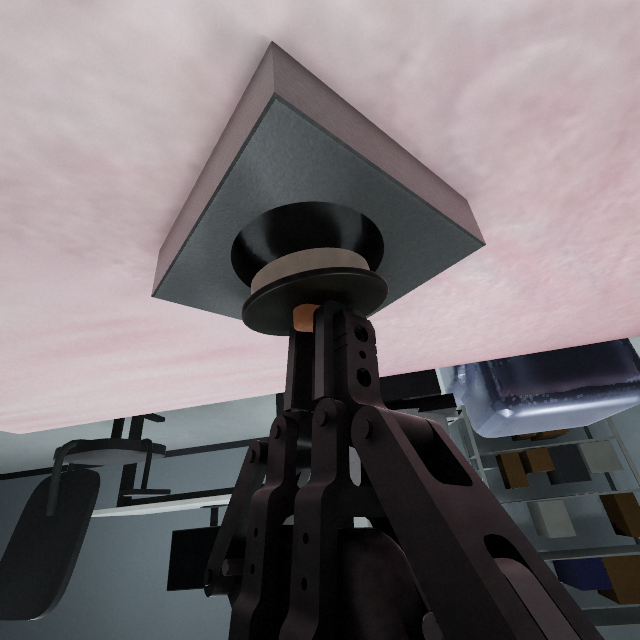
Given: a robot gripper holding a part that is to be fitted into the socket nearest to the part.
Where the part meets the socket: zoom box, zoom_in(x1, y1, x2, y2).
zoom_in(120, 120, 420, 420)
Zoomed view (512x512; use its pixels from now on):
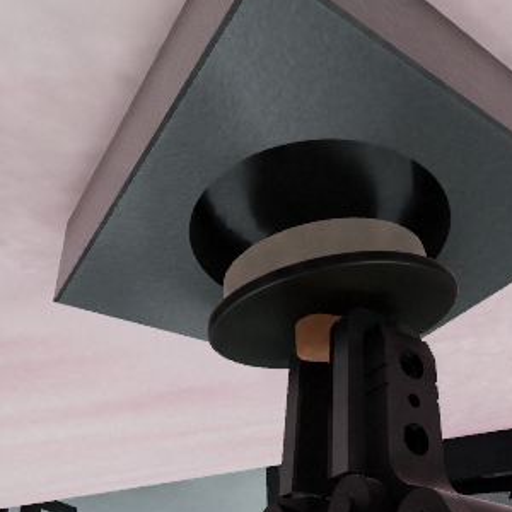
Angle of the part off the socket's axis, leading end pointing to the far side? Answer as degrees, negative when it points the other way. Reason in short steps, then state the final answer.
If it were straight, the part would be seen about 54° from end-on
It's seen about 63° from end-on
Its rear end leans 63 - 54 = 9° to the far side, so its leading end points to the near side
So: -9
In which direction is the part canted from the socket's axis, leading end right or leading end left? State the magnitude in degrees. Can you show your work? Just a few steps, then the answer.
Leading end at (324, 274)
10 mm back along its center line: (332, 311)
If it were straight, that would be at (328, 308)
The difference has a component of 4.1 px right
At about 4.24 px/mm, that's 4.1 / 4.24 = 1.0 mm
Its rear end leans asin(1.0 / 10) = 6° that way, so its leading end points left
So: 6° left
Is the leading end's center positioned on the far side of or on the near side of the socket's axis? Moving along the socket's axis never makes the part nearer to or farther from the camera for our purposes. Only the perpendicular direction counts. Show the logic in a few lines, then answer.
Leading end at (324, 274), socket at (322, 241)
Gap along the axis ≈ 4.5 mm
Pushed straight in, it lands at (323, 259)
Its miss has a component of 18.1 px to the far side
Scale that way ≈ 2.59 px/mm
Offset = 18.1 / 2.59 = 7.0 mm
So: far side
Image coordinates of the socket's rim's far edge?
(328, 309)
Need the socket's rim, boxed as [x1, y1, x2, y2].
[189, 139, 450, 310]
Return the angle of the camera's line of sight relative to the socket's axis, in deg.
51
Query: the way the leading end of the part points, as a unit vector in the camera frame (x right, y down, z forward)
[-0.19, -0.92, 0.35]
